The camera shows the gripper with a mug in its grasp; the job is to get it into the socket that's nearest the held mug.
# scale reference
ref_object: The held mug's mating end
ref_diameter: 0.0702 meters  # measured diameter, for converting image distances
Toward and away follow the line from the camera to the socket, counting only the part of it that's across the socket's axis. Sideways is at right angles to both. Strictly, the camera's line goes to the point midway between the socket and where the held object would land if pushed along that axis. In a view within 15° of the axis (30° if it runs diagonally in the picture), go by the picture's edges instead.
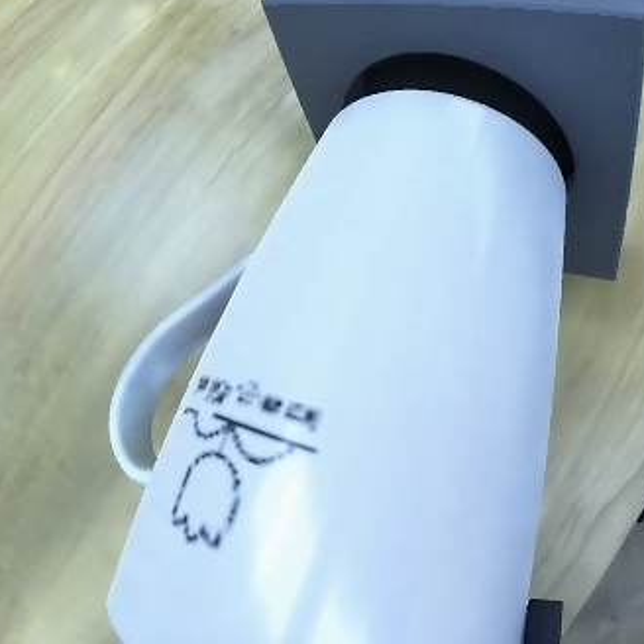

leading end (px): (444, 173)

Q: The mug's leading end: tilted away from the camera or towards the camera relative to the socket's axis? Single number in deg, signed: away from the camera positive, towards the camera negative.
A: -3

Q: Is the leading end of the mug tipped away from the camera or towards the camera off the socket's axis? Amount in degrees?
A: 3° towards
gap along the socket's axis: 7 mm
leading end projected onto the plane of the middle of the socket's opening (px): (452, 156)

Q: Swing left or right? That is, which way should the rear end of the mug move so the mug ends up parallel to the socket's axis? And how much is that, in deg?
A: 7° left

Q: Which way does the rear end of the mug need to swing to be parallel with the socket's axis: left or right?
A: left
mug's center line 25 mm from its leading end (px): (420, 251)

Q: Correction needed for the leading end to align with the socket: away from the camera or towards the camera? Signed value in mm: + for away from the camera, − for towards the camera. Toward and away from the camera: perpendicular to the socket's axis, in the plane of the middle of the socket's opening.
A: 0
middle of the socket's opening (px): (452, 156)
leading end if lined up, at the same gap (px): (443, 174)
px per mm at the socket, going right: 3.5
